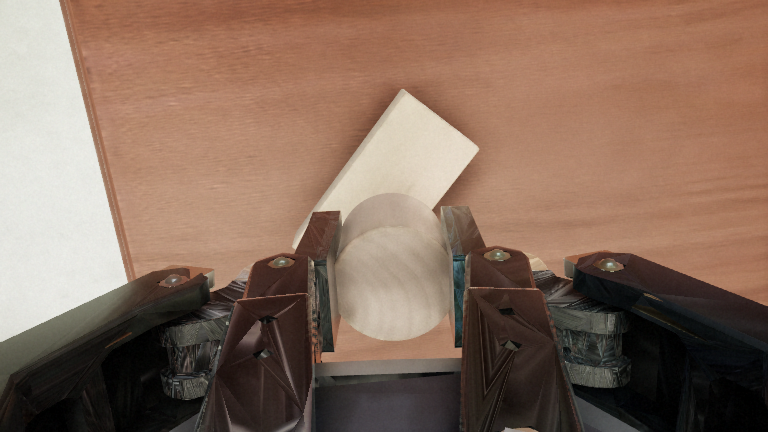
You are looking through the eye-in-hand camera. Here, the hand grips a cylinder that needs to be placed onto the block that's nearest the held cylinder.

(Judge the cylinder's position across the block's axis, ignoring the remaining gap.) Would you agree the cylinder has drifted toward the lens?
No
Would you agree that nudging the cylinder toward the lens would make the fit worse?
No
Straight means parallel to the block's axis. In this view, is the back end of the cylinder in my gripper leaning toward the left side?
Yes
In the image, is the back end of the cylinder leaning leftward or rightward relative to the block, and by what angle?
Leftward, 4°
